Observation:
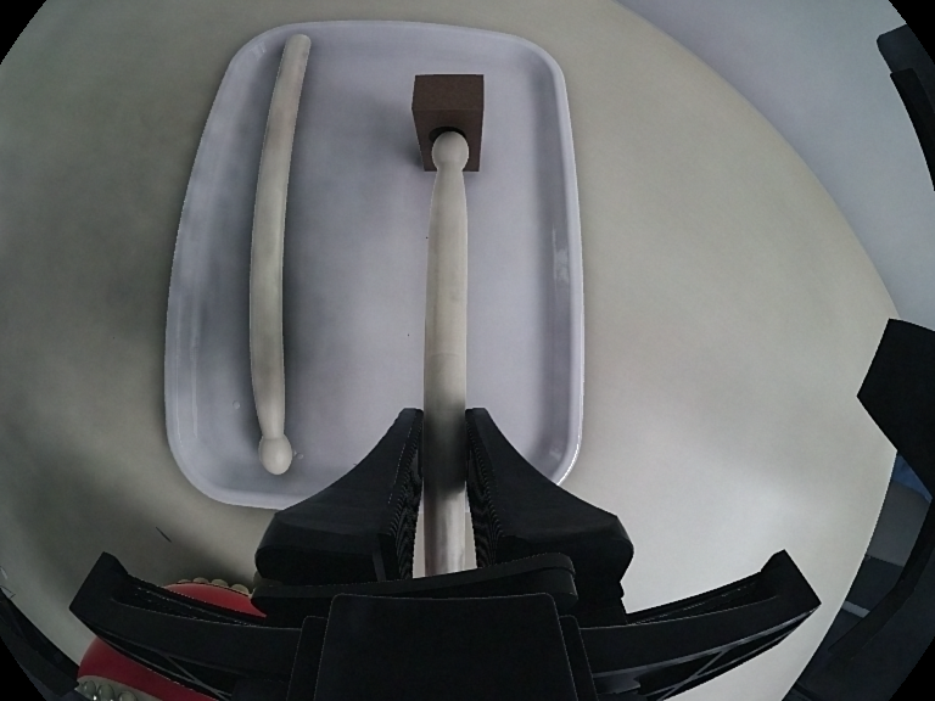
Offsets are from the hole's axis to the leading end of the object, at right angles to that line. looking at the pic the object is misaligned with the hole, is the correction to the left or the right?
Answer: to the left
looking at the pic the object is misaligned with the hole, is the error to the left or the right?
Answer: to the right
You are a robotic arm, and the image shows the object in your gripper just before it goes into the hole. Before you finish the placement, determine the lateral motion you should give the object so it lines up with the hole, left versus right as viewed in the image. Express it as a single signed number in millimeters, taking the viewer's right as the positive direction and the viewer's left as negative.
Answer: -1.5 mm
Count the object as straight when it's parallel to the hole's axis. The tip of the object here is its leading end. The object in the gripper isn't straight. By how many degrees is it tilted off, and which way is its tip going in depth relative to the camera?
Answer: 4°, tip away from the camera
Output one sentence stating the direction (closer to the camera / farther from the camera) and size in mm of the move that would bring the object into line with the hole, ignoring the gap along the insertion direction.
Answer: Move it 3.2 mm farther from the camera.
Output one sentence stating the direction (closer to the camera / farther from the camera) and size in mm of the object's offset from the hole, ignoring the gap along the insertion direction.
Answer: The object is 3.2 mm closer to the camera.
